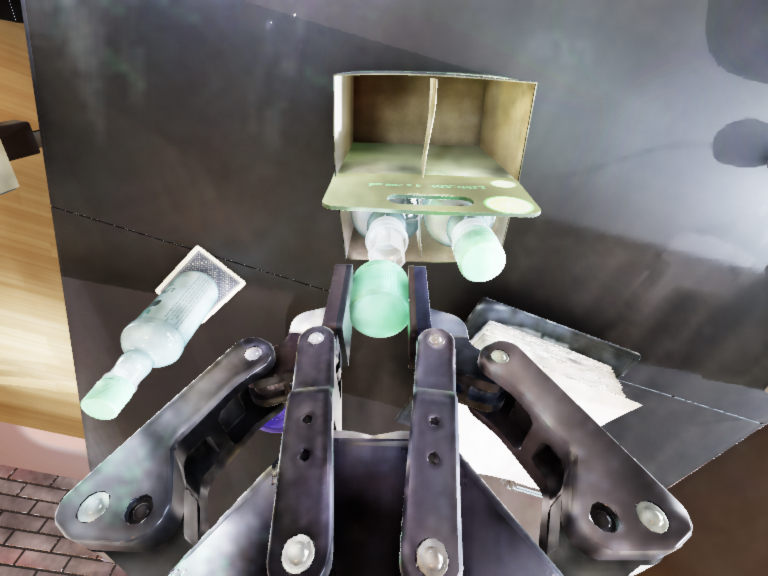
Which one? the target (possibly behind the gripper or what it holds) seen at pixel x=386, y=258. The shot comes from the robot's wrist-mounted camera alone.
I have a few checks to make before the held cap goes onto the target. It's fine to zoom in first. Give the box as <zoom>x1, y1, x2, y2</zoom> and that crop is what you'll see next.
<zoom>290, 160, 470, 340</zoom>
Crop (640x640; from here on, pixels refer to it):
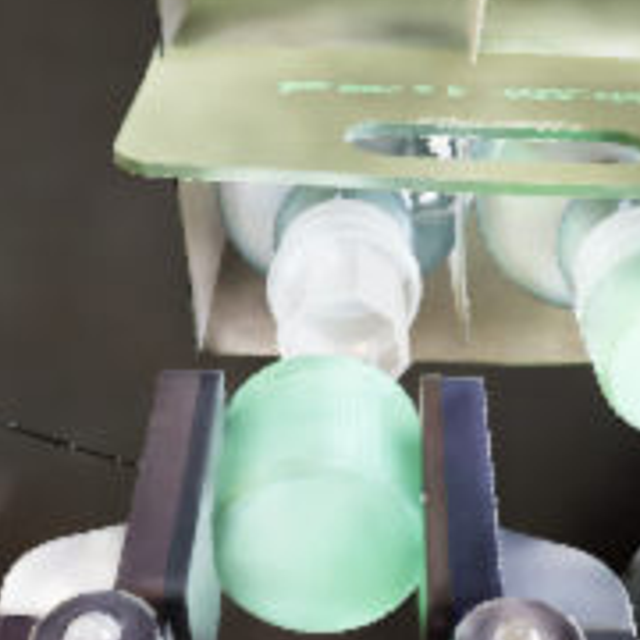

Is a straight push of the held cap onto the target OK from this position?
No. Tilt the held cap's tail end 2.3° toward the camera, pivoting on its leading end. Shift the held cap 2.9 mm right and 6.5 mm away from the camera. Then slide it straight on.
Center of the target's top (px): (343, 350)
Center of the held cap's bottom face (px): (321, 438)
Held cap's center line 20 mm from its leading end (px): (318, 539)
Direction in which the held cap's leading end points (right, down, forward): [0.01, -0.58, 0.81]
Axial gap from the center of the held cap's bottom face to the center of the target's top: 35.2 mm
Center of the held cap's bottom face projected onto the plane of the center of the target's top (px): (325, 311)
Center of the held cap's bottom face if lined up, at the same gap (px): (343, 481)
